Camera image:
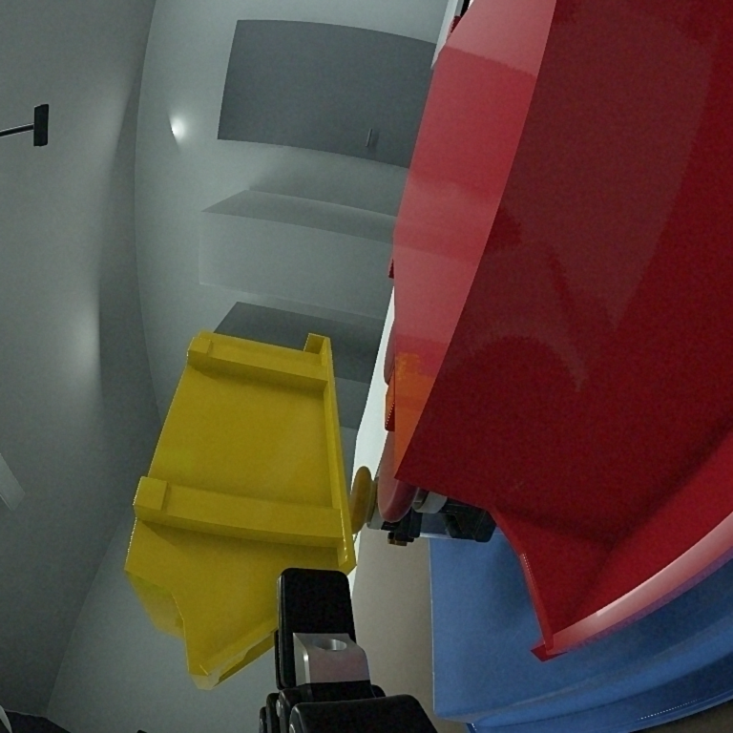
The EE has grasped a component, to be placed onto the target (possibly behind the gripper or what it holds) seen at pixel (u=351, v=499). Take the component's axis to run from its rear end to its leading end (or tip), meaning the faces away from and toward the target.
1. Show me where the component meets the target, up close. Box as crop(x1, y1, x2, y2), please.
crop(40, 270, 480, 710)
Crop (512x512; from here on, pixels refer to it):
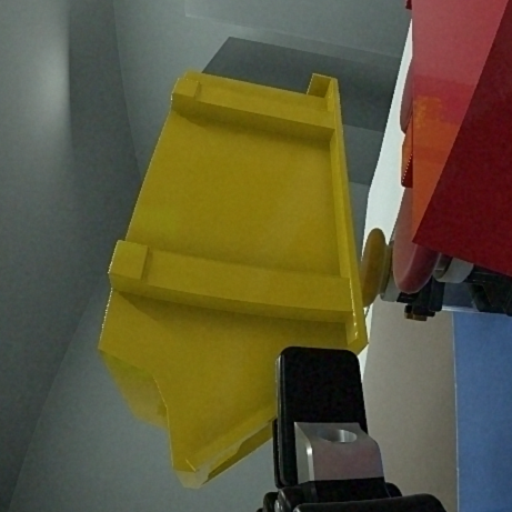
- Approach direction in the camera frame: [0.98, 0.20, 0.07]
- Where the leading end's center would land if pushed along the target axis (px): (363, 262)
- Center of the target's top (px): (362, 266)
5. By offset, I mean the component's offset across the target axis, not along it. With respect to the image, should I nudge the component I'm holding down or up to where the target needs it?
down
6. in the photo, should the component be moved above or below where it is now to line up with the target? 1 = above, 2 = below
2
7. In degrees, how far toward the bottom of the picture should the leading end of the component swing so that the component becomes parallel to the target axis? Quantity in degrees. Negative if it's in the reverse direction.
4.3
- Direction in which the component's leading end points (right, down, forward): [0.93, 0.20, 0.31]
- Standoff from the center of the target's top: 24.3 mm
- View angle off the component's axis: 77.3°
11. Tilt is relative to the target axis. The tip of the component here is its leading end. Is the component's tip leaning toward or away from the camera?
It's leaning away from the camera.
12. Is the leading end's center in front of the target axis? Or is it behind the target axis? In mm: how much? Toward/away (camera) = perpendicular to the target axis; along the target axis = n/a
Hard to tell from this view: probably between 6.0 mm in front and 16.0 mm behind. A closer look or another angle would help.
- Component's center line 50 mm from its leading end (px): (209, 237)
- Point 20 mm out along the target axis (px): (321, 259)
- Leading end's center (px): (313, 253)
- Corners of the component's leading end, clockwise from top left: (337, 78), (369, 346), (295, 423), (290, 211)
